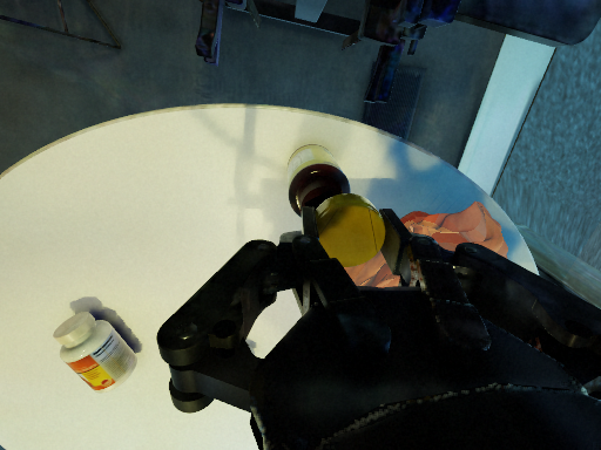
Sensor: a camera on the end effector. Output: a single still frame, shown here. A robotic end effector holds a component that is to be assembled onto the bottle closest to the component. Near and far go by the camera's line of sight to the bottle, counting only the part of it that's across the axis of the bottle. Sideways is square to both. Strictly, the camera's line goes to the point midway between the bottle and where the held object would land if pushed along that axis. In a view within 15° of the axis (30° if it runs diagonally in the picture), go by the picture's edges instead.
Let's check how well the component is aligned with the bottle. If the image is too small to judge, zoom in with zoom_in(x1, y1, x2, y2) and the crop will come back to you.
zoom_in(250, 140, 400, 290)
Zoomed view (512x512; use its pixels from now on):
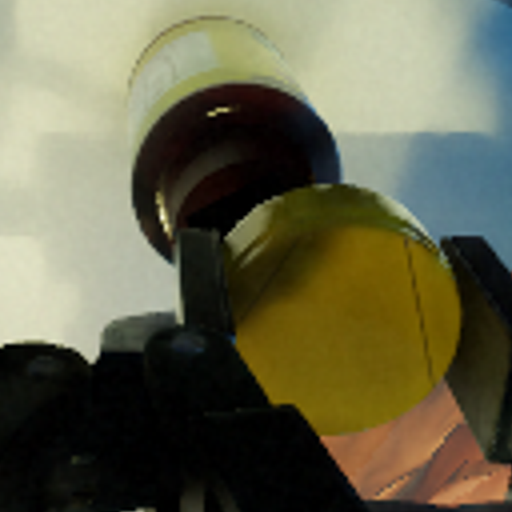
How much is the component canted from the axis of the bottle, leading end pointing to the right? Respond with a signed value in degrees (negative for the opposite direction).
0.9
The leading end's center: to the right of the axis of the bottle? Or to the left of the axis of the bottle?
right
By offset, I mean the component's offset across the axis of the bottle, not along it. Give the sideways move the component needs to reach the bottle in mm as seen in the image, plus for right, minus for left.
-8.9 mm
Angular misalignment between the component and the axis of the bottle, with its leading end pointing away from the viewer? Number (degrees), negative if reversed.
-0.6
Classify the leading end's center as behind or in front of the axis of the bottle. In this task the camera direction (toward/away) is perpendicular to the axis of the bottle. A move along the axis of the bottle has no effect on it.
in front
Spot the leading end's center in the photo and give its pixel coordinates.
[322, 291]
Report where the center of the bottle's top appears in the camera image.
[251, 235]
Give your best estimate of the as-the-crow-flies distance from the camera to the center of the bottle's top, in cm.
20.5 cm
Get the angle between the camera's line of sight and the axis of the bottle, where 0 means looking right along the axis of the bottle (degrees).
24.9°
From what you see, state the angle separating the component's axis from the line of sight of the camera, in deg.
30.0°
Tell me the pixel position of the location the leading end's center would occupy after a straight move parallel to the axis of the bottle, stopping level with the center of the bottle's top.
[289, 211]
